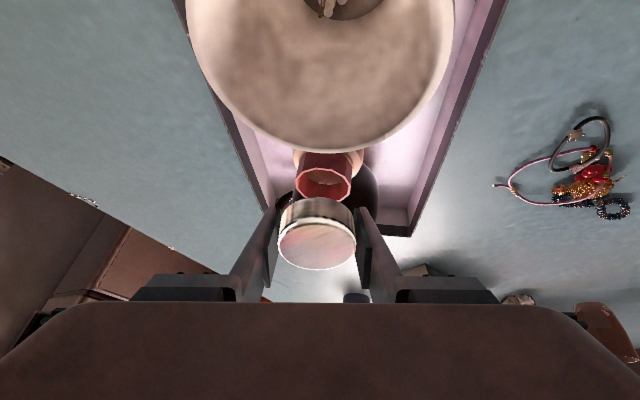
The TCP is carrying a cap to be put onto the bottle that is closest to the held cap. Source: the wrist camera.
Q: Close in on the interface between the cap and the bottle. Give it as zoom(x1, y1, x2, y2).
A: zoom(260, 150, 400, 290)
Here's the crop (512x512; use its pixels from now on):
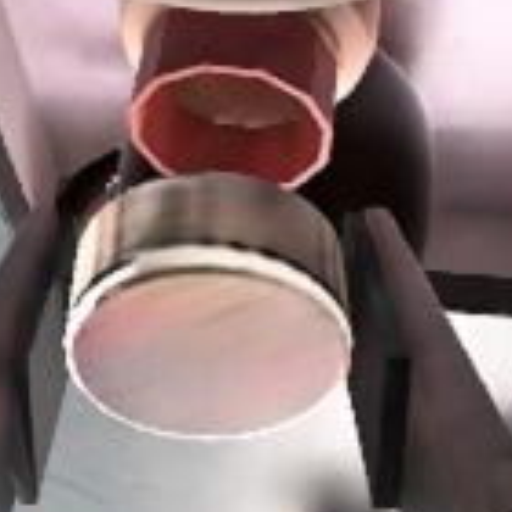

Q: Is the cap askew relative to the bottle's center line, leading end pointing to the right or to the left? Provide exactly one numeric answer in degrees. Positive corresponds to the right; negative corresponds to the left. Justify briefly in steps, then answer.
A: Leading end at [210, 264]
10 mm back along its center line: [209, 314]
If it were straight, that would be at [201, 320]
The difference has a component of 7.0 px to the right
At about 6.71 px/mm, that's 7.0 / 6.71 = 1.0 mm
Its tail end leans asin(1.0 / 10) = 6° that way, so its leading end points to the left
Final answer: -6

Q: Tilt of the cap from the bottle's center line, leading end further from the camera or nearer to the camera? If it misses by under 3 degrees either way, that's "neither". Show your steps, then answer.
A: Leading end at [210, 264]
10 mm back along its center line: [209, 314]
If it were straight, that would be at [201, 320]
The difference has a component of 6.2 px nearer to the camera
At about 3.18 px/mm, that's 6.2 / 3.18 = 1.9 mm
Its tail end leans asin(1.9 / 10) = 11° that way, so its leading end points further from the camera
Final answer: Further
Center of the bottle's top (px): [228, 135]
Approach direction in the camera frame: [0.13, -0.80, 0.58]
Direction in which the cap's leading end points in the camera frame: [0.01, -0.69, 0.73]
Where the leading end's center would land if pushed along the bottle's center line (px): [230, 133]
